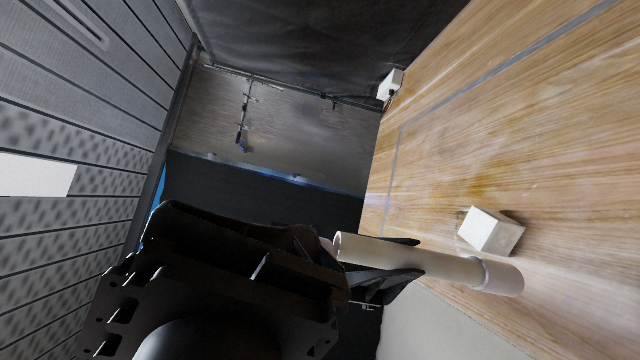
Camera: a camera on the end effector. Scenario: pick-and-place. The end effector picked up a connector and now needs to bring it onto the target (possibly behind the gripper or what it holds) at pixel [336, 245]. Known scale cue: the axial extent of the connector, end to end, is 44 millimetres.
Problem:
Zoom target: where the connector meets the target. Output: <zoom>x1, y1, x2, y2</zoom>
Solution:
<zoom>260, 210, 360, 310</zoom>
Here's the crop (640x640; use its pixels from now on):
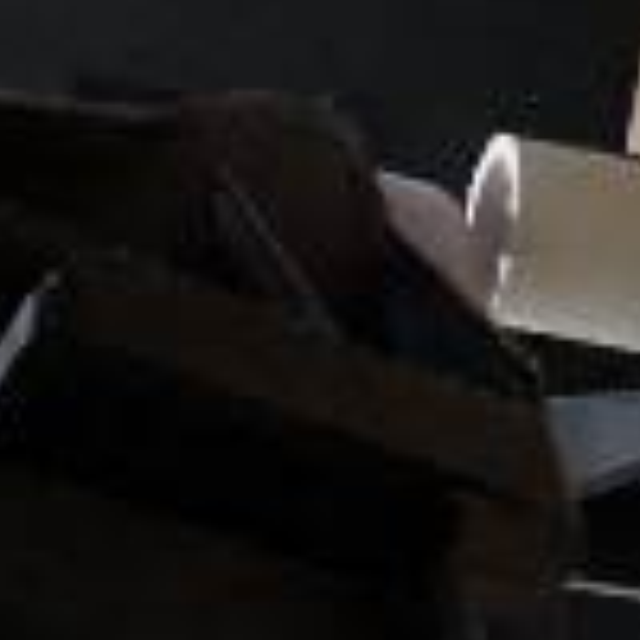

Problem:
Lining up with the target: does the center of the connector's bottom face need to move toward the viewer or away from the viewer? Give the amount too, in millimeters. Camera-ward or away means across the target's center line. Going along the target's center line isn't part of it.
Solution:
Can't tell exactly from this view: probably between 8.0 mm toward and 7.0 mm away. I'd look again from closer, or from another side.

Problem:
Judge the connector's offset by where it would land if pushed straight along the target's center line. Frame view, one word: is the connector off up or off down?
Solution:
down

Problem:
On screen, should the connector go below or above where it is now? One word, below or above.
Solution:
above

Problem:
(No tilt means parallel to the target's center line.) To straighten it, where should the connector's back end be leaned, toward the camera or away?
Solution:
It should be leaned away from the camera.

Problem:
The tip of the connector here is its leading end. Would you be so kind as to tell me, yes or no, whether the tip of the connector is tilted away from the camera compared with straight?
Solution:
Yes

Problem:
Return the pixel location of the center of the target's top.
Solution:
[487, 224]

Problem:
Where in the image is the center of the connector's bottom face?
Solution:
[407, 303]

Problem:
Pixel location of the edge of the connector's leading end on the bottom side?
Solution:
[384, 427]

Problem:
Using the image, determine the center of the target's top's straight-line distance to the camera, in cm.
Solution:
21.3 cm

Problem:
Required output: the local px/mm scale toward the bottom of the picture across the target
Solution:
7.0

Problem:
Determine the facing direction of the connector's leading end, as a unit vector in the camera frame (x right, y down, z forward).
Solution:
[0.78, 0.34, 0.52]

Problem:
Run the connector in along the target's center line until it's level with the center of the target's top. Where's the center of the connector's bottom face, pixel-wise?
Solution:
[475, 316]
